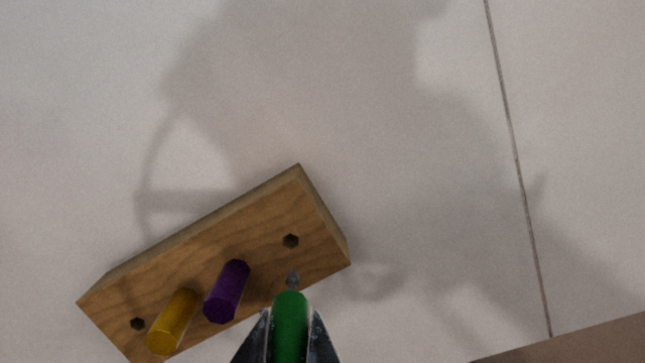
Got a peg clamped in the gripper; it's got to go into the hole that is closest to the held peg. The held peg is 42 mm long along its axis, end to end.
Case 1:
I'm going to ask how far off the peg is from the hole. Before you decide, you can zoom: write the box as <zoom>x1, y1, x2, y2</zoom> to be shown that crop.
<zoom>250, 210, 400, 360</zoom>
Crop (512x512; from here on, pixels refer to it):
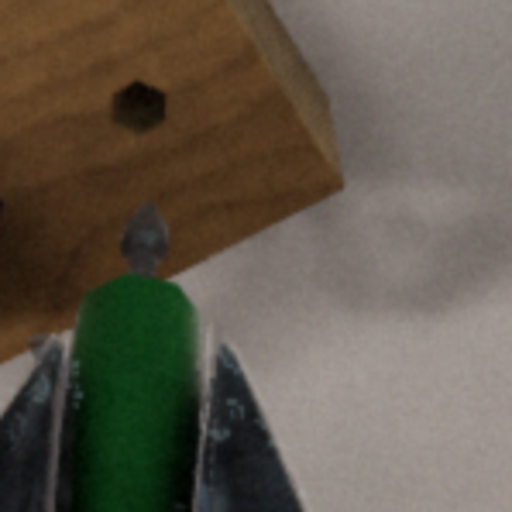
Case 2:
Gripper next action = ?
Tilt the peg's tail end 7° closer to the camera, pivoting on its leading end. Shift the peg 2 mm left. Then push it straight in.
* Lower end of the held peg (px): [147, 207]
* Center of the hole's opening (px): [139, 108]
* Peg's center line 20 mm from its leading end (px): [134, 355]
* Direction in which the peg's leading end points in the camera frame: [-0.02, -0.42, 0.91]
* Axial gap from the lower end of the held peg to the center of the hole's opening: 21 mm
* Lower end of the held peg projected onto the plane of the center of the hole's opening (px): [158, 112]
